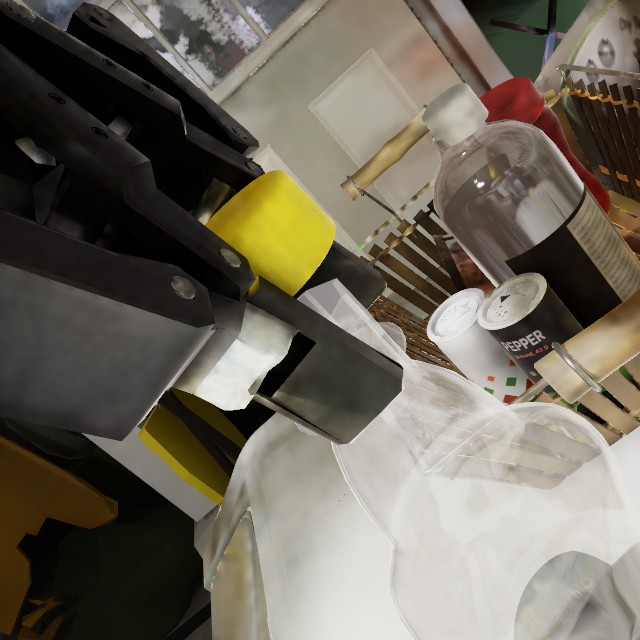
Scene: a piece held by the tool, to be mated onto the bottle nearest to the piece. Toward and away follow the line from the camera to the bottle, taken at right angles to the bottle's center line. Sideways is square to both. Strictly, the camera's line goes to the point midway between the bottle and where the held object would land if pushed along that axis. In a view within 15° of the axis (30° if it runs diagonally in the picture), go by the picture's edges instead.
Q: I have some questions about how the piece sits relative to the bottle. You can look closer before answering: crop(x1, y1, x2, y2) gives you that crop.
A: crop(180, 170, 430, 420)
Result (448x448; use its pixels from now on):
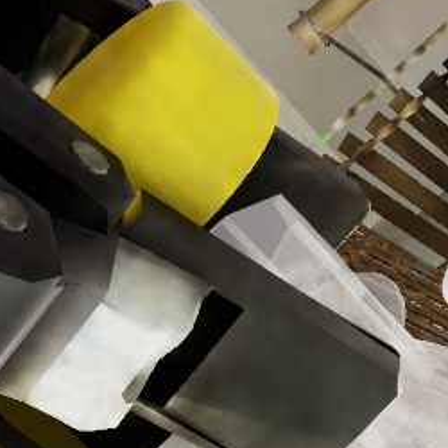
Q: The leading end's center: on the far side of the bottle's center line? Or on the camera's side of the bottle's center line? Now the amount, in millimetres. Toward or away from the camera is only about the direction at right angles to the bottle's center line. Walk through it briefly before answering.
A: Leading end at (173, 192), bottle at (208, 278)
Gap along the axis ≈ 11.2 mm
Pushed straight on, it lands at (233, 252)
Its miss has a component of 1.3 px away from the camera
Scale that way ≈ 2.79 px/mm
Offset = 1.3 / 2.79 = 0.5 mm
Answer: Far side, 0.5 mm
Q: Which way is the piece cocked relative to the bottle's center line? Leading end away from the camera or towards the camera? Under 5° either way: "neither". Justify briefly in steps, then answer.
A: If it were straight, the piece would be seen about 73° from end-on
It's seen about 73° from end-on
Its tail end leans 73 - 73 = 0°
Answer: neither
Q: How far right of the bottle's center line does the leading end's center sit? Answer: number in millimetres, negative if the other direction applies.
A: 4.5
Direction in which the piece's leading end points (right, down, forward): [0.66, 0.65, 0.37]
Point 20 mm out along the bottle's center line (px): (98, 168)
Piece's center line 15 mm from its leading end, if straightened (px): (88, 105)
